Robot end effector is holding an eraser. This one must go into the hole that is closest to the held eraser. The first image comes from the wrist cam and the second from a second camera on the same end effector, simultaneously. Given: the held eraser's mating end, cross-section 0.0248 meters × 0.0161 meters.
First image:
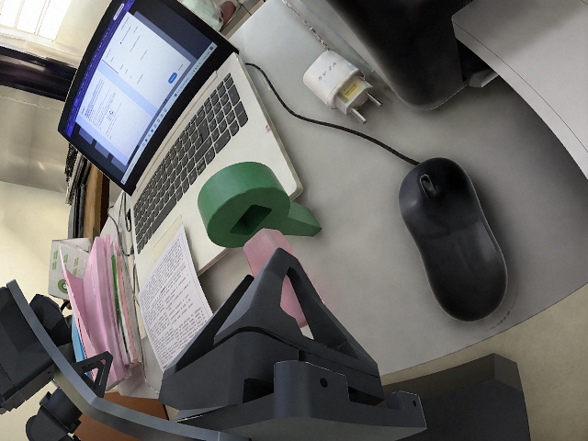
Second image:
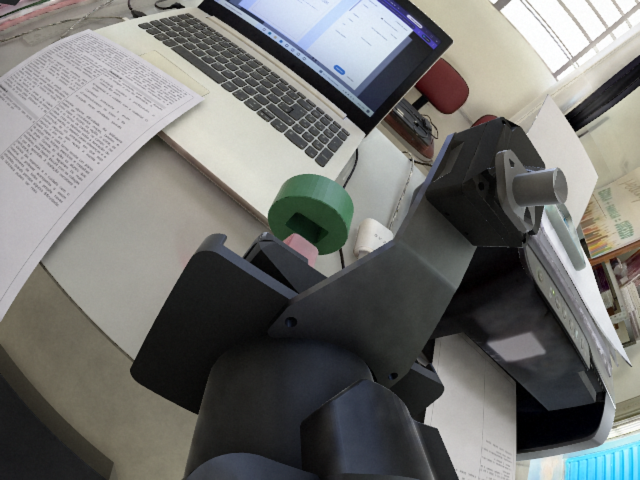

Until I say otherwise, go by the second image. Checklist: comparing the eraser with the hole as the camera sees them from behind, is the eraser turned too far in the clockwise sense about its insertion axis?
Yes
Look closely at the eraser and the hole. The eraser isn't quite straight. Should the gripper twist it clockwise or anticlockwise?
anticlockwise
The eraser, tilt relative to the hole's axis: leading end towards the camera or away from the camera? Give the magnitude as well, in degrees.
3.0 degrees towards
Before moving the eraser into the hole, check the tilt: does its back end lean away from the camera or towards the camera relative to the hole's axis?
away
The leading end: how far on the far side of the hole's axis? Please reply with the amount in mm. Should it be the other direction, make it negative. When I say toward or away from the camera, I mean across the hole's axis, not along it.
0.5
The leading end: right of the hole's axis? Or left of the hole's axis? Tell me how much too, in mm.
0.4 mm right
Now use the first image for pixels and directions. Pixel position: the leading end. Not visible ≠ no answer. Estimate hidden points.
(259, 237)
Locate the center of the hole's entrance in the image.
(250, 220)
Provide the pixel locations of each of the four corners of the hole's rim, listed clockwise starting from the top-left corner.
(252, 203), (273, 208), (249, 235), (228, 232)
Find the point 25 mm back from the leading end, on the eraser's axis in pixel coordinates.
(277, 271)
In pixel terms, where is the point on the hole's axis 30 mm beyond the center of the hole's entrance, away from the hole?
(269, 258)
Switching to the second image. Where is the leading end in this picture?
(301, 243)
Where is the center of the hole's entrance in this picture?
(306, 228)
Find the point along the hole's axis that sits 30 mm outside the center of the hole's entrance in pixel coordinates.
(294, 262)
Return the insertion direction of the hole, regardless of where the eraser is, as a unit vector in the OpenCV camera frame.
[0.23, -0.73, 0.64]
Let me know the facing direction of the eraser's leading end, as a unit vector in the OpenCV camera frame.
[0.30, -0.74, 0.60]
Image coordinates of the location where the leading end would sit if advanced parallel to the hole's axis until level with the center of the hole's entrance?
(307, 229)
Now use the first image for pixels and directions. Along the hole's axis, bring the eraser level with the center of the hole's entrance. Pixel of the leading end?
(251, 220)
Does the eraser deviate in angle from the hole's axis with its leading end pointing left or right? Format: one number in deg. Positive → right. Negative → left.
-0.4
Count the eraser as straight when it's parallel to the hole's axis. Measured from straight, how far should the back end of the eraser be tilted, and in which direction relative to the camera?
4.6°, toward the camera
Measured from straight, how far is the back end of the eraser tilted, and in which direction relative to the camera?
4.6°, away from the camera
